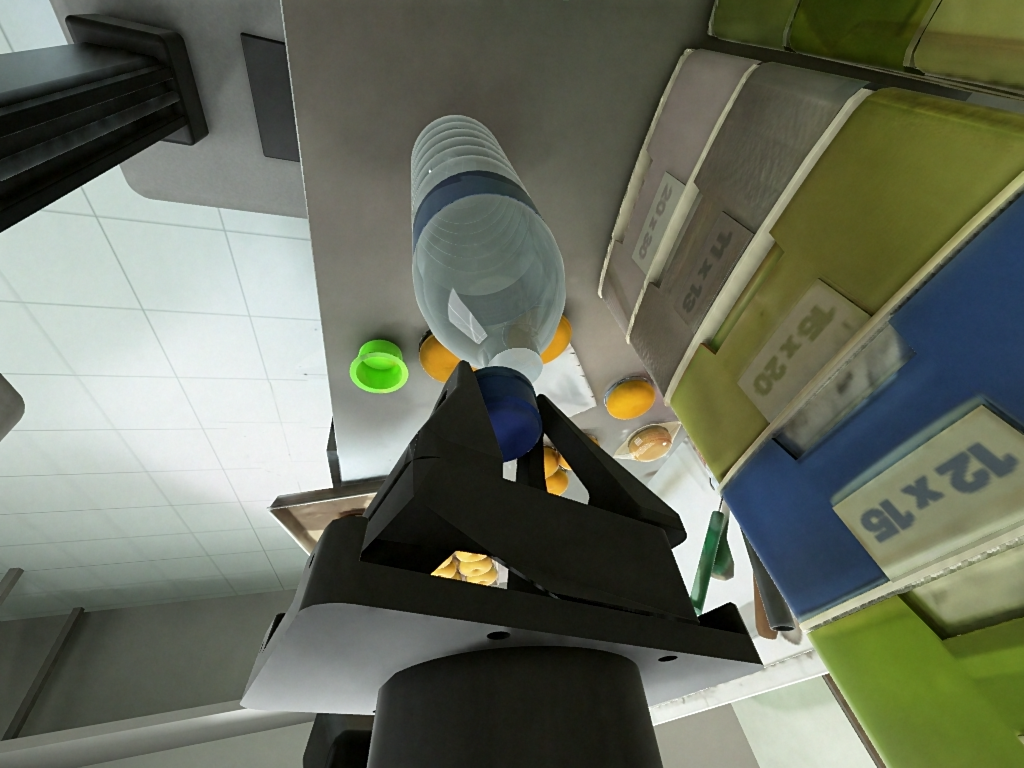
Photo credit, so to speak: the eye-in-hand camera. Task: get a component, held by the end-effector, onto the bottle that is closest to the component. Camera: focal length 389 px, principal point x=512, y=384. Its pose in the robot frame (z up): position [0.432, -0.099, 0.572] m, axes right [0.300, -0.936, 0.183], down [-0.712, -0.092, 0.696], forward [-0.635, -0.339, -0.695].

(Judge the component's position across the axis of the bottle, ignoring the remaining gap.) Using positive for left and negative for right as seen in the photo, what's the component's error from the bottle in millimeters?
+12 mm
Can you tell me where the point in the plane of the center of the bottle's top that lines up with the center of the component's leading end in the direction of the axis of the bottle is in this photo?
x=488, y=375
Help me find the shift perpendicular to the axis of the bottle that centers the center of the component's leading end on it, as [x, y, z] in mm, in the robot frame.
[4.5, -11.2, 0.0]
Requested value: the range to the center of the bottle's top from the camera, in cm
17.4 cm
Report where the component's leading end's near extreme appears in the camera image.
x=484, y=367
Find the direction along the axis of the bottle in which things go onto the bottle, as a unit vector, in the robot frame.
[0.00, 0.00, -1.00]
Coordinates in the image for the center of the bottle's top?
x=514, y=370
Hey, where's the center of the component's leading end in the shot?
x=493, y=402
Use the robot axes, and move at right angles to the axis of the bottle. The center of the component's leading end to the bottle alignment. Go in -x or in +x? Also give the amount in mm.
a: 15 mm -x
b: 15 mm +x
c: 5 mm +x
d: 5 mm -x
c
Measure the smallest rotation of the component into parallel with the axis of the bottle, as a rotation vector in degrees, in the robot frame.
[5, -9, 0]
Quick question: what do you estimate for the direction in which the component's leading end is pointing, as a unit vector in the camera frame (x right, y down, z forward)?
[-0.14, -0.56, 0.82]
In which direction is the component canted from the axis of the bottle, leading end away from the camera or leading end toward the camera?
away
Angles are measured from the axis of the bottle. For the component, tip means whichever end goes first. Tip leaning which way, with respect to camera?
Away from the camera.
